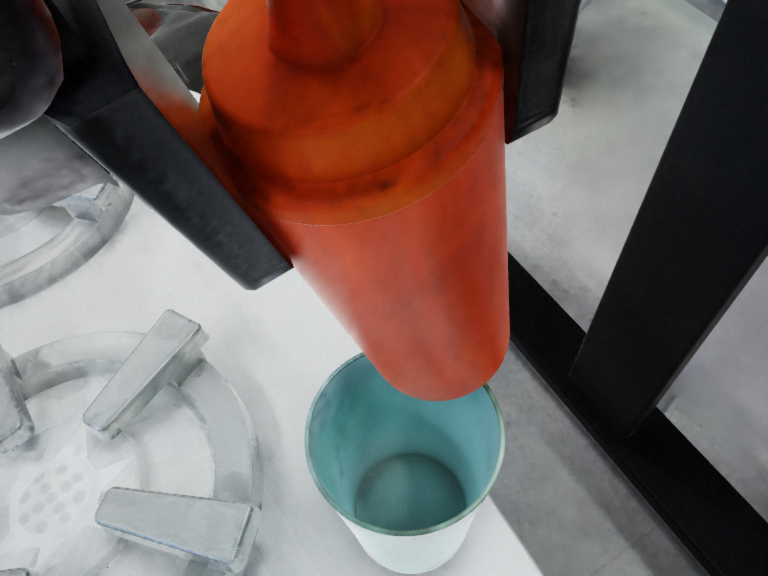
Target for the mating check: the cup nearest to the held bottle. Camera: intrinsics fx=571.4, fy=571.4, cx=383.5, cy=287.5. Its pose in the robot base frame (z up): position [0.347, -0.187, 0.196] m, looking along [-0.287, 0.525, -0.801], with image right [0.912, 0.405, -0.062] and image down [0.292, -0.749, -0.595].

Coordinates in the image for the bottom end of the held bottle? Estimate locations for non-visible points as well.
(437, 332)

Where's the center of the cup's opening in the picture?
(403, 429)

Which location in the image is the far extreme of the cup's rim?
(403, 346)

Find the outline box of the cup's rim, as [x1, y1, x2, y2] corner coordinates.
[309, 346, 500, 530]

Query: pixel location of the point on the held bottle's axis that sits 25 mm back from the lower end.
(422, 291)

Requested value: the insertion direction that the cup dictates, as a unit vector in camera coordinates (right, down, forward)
[0.06, 0.60, 0.80]

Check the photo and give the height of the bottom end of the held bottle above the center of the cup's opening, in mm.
9.5

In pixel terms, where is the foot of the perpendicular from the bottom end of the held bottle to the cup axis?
(402, 412)

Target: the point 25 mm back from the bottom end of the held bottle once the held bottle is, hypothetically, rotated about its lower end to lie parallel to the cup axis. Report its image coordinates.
(439, 268)

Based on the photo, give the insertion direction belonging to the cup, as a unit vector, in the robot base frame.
[0.00, 0.00, -1.00]

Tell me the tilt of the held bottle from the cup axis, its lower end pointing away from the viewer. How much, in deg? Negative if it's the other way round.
12

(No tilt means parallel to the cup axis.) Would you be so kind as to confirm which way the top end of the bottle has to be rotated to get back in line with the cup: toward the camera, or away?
Away

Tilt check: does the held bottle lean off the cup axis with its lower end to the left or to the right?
Right

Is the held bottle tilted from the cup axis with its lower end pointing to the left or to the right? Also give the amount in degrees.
8° right

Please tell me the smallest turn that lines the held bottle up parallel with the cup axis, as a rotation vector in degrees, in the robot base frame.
[-14, 3, 0]

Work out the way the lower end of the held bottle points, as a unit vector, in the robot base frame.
[0.06, 0.25, -0.97]

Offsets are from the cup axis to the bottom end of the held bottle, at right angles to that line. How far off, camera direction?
20.6 mm too far from the camera.

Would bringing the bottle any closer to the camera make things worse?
No

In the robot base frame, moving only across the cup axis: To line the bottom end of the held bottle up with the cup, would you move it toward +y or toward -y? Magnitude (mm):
22.3 mm -y

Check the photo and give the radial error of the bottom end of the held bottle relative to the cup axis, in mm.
22.3
